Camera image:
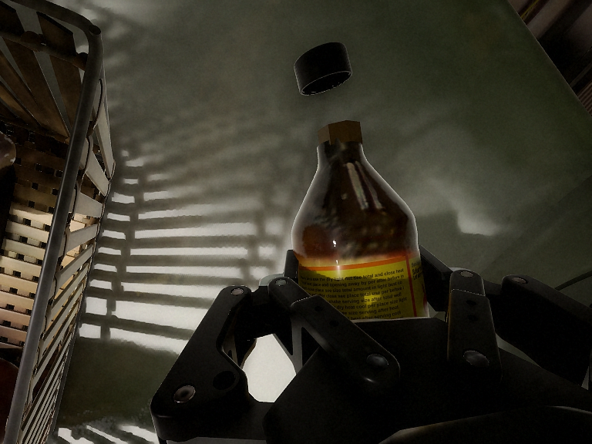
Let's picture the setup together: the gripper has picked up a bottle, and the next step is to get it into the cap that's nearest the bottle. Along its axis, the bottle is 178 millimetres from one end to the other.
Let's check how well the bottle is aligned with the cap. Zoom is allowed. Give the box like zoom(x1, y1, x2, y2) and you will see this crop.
zoom(200, 10, 500, 310)
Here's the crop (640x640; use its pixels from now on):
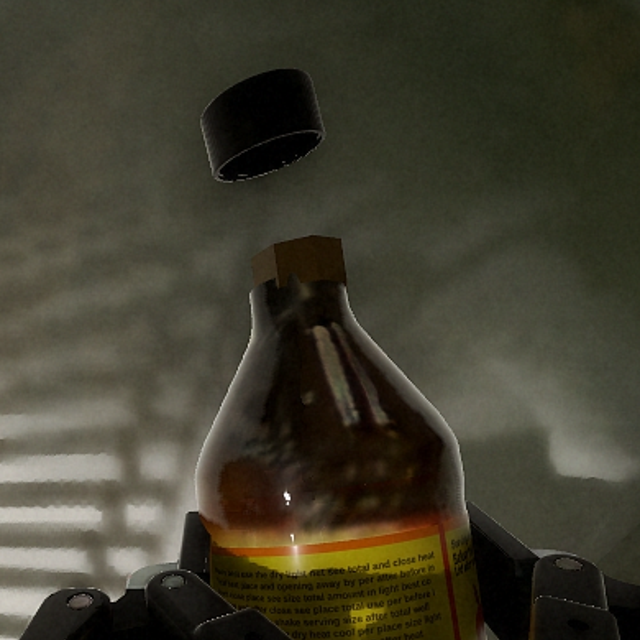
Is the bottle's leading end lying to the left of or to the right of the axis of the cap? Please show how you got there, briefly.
Leading end at [296, 253], cap at [268, 157]
Gap along the axis ≈ 25.9 mm
Pushed straight in, it lands at [271, 156]
Its miss has a component of 2.7 px right
Scale that way ≈ 3.87 px/mm
Offset = 2.7 / 3.87 = 0.7 mm
Answer: right
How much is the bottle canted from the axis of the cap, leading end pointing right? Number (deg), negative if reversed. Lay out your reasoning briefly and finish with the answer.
Leading end at [296, 253]
50 mm back along its center line: [322, 434]
If it were straight, that would be at [341, 428]
The difference has a component of 19.2 px left
At about 3.67 px/mm, that's 19.2 / 3.67 = 5.2 mm
Its tail end leans asin(5.2 / 50) = 6° that way, so its leading end points right
Answer: 6
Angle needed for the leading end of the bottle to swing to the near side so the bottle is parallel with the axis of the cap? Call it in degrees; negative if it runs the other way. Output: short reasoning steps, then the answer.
If it were straight, the bottle would be seen about 83° from end-on
It's seen about 71° from end-on
Its tail end leans 83 - 71 = 12° to the near side, so its leading end points to the far side
Answer: 12
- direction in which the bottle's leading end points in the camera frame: [-0.14, -0.99, 0.03]
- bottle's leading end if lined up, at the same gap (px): [293, 254]
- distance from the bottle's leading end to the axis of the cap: 0.8 mm
